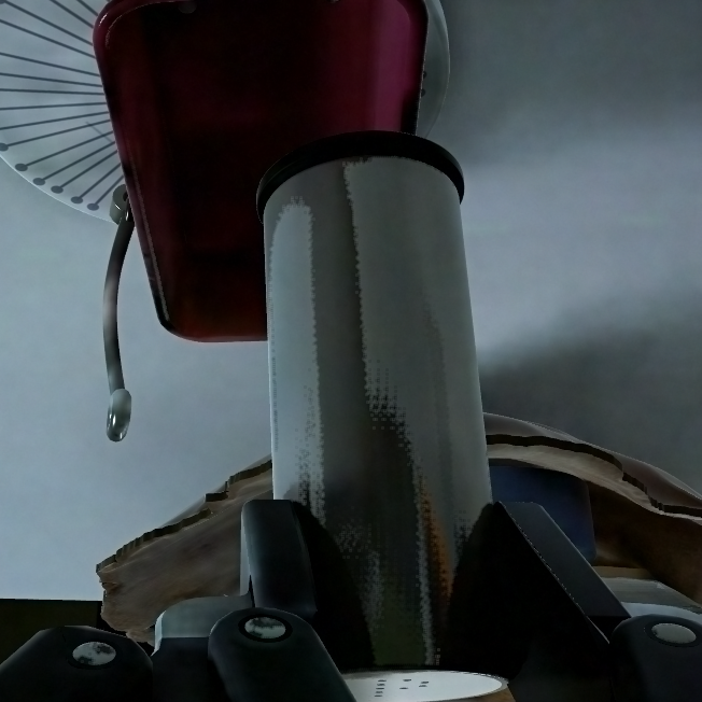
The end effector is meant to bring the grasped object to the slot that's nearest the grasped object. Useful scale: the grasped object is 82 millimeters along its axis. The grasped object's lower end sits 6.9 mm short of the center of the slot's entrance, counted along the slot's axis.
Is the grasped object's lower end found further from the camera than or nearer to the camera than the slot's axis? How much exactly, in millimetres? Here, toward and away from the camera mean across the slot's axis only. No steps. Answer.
Nearer, 11.3 mm
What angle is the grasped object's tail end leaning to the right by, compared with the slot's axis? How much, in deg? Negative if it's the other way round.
2
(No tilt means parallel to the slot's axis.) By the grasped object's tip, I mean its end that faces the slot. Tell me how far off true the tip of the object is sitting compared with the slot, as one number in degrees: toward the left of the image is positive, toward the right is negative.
2°
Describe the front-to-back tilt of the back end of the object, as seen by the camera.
Leaning away from the camera
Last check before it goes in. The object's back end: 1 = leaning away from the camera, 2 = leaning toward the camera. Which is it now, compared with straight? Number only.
1
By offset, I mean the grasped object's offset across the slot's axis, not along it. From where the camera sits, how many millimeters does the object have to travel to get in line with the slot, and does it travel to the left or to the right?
15.5 mm, to the left
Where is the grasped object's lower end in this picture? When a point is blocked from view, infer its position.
(358, 189)
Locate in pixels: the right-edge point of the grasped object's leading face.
(462, 182)
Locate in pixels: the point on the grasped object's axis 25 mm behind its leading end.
(368, 323)
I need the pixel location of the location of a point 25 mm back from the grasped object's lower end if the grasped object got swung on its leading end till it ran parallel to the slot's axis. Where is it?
(363, 318)
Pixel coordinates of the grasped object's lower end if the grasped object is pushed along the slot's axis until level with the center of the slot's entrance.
(357, 156)
